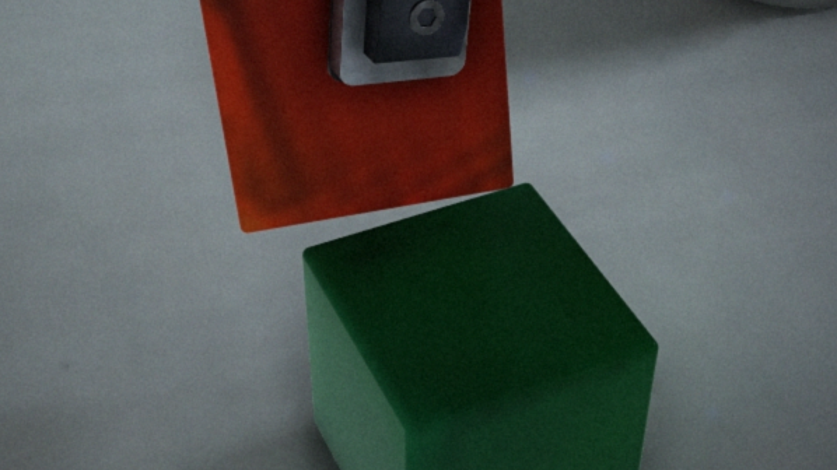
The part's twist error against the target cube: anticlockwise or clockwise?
The twist error is clockwise.

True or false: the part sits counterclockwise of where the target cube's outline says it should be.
False.

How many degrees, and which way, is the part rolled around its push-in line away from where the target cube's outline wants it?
13° clockwise.

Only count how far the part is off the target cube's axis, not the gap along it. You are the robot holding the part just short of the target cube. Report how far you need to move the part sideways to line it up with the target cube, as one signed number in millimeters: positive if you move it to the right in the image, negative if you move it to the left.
+21 mm

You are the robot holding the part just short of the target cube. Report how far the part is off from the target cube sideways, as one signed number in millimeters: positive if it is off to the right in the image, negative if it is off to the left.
-21 mm

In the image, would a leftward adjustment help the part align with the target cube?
No

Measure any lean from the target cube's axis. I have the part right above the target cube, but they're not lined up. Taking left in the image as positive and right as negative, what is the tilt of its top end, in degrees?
5°

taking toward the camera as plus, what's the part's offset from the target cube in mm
-26 mm

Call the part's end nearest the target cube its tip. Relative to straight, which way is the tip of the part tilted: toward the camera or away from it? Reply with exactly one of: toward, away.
toward
